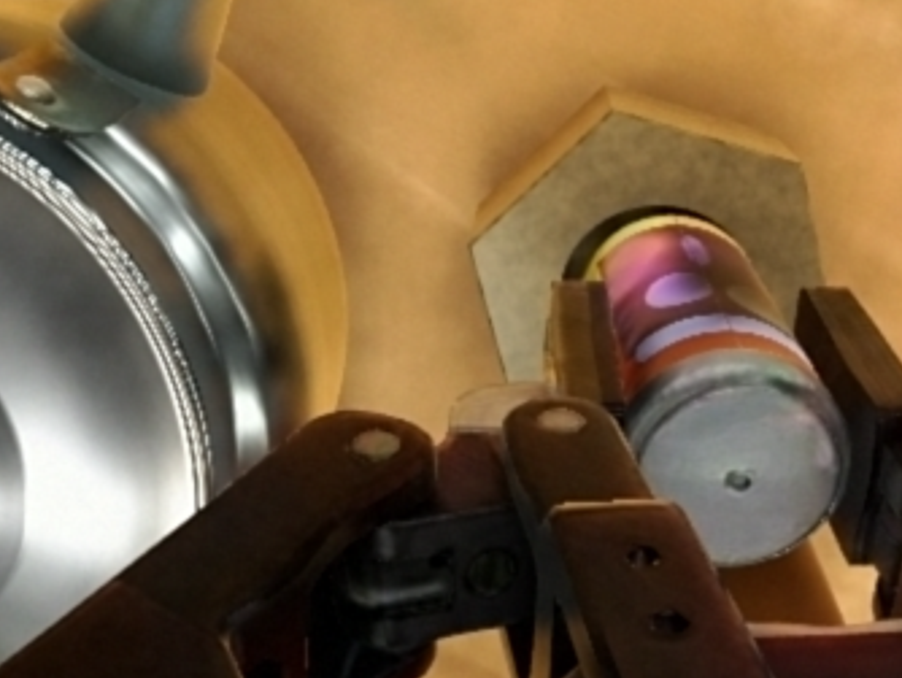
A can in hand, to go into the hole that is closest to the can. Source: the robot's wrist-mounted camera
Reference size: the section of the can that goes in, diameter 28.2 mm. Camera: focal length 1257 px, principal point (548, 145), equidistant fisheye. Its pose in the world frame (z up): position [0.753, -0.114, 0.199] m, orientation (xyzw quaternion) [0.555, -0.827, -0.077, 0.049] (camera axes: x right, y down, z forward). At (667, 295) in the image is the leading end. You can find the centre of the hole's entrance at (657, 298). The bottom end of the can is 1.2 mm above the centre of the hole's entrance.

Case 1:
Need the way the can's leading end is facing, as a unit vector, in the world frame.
[0.10, -0.01, -0.99]
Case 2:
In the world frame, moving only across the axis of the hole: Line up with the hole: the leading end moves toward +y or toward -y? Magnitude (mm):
+y, 1.7 mm
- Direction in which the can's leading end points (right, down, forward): [-0.03, -0.28, 0.96]
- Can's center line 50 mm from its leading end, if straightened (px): (704, 420)
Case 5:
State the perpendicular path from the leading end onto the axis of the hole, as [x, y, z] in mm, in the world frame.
[-0.3, 1.7, 0.0]
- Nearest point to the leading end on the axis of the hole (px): (658, 300)
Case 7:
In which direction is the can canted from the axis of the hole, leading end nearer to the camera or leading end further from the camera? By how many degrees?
Nearer, 5.9°
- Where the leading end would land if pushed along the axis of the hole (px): (667, 292)
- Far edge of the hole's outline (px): (682, 386)
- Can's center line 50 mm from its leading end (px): (715, 457)
